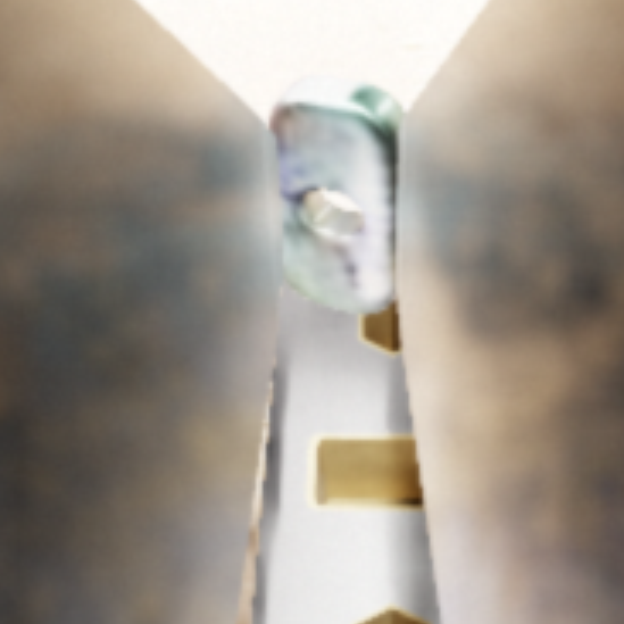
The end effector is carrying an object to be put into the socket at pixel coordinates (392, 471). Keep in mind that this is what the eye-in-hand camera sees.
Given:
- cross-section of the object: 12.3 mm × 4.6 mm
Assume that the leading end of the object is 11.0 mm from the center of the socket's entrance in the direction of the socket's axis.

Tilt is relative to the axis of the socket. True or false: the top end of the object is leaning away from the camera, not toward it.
True

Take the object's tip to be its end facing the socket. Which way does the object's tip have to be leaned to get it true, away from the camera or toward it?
Away

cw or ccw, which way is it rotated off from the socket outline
cw
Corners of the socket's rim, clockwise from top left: x=317, y=437, x=467, y=437, x=470, y=505, x=313, y=505

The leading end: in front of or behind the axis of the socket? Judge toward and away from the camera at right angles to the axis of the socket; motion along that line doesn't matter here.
Behind

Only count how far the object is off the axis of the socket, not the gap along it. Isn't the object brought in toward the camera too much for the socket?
No
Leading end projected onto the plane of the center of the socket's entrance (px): x=347, y=354

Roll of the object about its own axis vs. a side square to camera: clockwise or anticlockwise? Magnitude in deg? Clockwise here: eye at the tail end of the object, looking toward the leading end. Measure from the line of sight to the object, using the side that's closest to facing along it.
Clockwise, 22°
